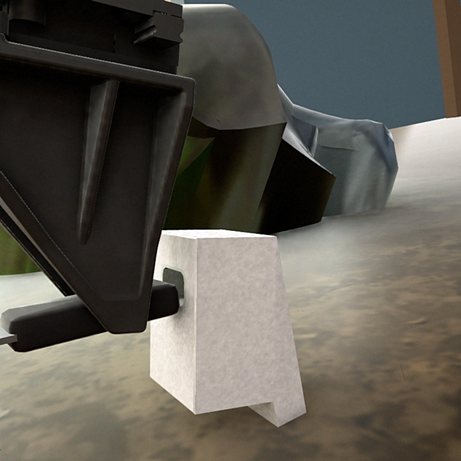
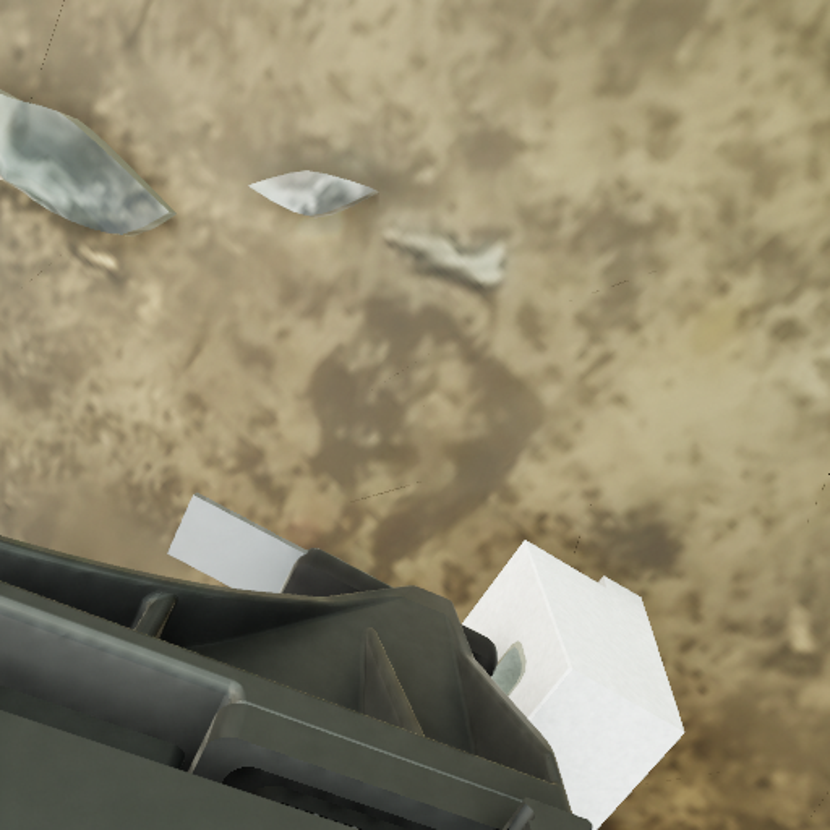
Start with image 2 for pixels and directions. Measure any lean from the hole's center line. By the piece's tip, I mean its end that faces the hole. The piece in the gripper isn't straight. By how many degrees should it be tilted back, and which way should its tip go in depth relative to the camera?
9.4°, tip away from the camera

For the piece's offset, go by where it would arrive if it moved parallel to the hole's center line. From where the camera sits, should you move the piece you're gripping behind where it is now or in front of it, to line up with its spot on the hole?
In front

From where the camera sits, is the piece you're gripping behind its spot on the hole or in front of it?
Behind

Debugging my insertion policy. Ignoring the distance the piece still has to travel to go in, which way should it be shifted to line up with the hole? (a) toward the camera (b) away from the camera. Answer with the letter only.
a
